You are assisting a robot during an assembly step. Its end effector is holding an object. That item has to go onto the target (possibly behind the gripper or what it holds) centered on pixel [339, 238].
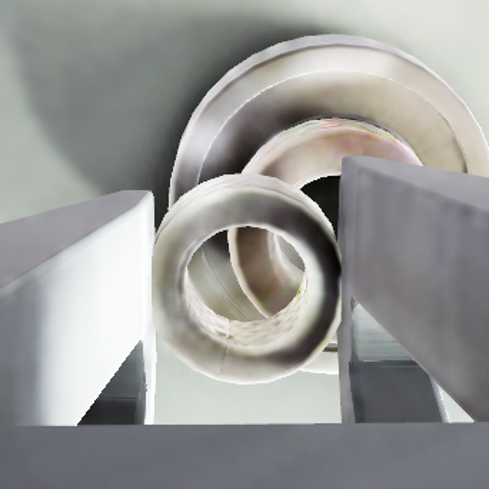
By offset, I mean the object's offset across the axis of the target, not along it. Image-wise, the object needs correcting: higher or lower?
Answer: Higher
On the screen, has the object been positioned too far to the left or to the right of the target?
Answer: It has been positioned too far to the left.
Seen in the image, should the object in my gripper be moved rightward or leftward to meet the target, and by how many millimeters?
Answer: Rightward, 8.0 mm
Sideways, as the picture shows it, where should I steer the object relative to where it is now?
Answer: Further right
